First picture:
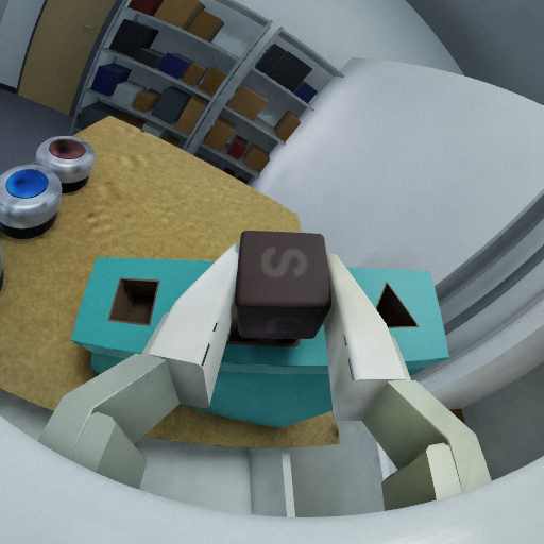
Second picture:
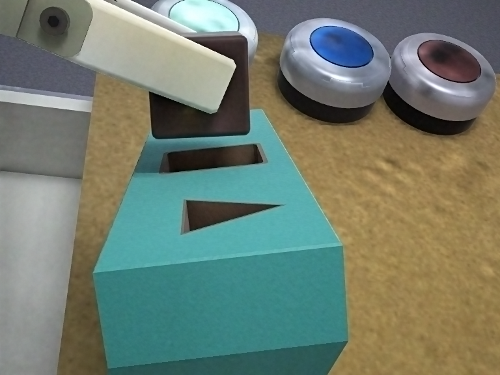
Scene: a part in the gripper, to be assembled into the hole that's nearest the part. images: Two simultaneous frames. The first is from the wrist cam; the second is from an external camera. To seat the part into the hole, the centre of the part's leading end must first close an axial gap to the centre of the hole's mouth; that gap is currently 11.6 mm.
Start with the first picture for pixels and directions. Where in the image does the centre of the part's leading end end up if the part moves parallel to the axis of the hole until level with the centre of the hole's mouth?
x=276, y=315
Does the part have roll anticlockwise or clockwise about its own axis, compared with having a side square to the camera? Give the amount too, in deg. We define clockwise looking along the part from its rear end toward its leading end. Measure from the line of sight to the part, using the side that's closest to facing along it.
Anticlockwise, 8.1°
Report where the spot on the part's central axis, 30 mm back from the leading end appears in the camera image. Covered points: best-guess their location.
x=283, y=266
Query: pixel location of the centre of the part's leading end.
x=277, y=305
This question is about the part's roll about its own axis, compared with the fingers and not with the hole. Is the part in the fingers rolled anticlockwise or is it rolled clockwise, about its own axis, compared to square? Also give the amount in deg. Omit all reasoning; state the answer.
Anticlockwise, 5.0°
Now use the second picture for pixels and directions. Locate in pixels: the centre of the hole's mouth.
x=212, y=157
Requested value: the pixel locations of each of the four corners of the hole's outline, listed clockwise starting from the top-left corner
x=167, y=152, x=256, y=143, x=264, y=162, x=162, y=173
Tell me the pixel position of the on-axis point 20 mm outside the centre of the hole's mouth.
x=206, y=101
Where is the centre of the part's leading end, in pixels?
x=200, y=129
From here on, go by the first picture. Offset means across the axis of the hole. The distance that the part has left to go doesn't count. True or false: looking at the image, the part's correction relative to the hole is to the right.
False
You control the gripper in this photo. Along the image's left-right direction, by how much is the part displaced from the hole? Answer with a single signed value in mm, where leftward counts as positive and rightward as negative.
-7.1 mm
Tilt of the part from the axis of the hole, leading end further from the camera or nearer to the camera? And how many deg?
Nearer, 3.4°
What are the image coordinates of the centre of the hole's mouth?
x=261, y=308
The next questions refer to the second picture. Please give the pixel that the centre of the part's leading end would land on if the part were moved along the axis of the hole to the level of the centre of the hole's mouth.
x=204, y=162
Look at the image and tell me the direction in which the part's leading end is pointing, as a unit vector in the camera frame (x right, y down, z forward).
[0.03, 0.96, 0.27]
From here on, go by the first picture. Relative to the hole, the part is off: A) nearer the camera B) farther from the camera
A
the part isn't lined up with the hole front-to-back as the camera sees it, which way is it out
forward, toward the camera
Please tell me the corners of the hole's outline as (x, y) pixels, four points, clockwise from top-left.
x=230, y=277, x=296, y=279, x=296, y=343, x=223, y=340
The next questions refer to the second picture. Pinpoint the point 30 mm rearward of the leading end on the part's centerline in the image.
x=196, y=39
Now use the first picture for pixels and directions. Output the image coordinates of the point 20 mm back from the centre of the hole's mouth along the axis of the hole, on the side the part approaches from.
x=261, y=290
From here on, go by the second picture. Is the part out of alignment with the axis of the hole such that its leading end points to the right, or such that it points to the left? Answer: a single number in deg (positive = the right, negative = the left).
-3.4
